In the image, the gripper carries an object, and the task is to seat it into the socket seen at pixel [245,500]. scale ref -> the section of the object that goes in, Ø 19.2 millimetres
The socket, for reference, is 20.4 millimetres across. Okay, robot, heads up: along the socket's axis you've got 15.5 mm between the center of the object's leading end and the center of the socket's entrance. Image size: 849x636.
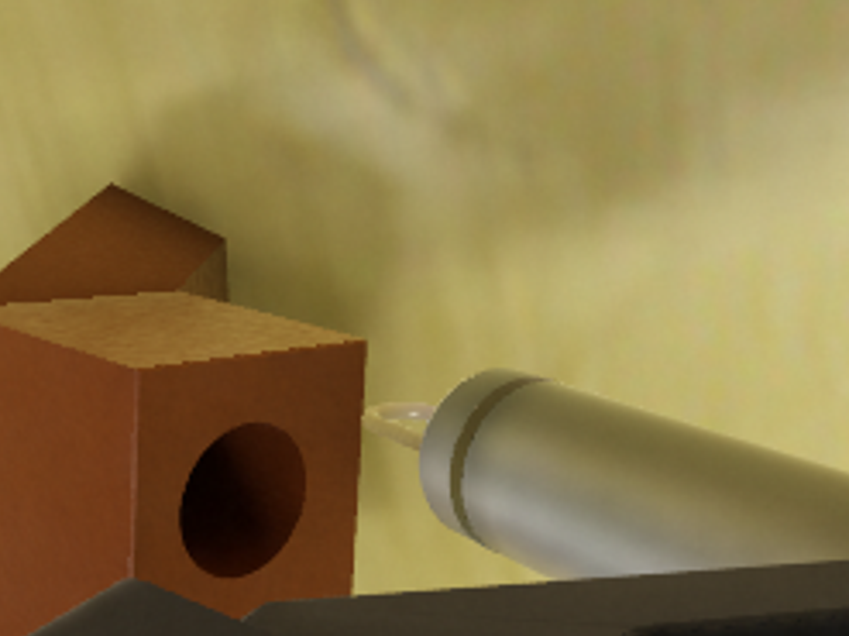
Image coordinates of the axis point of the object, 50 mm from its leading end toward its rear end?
x=671, y=524
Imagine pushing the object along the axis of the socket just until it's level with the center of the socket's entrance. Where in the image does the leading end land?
x=300, y=384
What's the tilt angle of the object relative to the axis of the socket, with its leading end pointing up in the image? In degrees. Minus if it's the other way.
4
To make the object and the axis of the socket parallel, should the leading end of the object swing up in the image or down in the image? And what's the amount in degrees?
down, 4 deg
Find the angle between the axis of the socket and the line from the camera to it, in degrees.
43 deg
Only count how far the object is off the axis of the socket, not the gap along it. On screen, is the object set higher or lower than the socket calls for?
higher
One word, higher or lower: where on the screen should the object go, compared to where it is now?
lower
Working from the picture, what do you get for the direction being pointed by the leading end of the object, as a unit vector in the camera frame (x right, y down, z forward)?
[-0.58, -0.17, 0.80]
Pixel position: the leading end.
x=384, y=410
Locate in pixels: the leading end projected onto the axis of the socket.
x=327, y=533
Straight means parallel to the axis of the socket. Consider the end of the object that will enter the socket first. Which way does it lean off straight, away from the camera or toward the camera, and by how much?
Away from the camera, 12°
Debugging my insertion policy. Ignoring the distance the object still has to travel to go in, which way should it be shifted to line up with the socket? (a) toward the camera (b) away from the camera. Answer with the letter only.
a
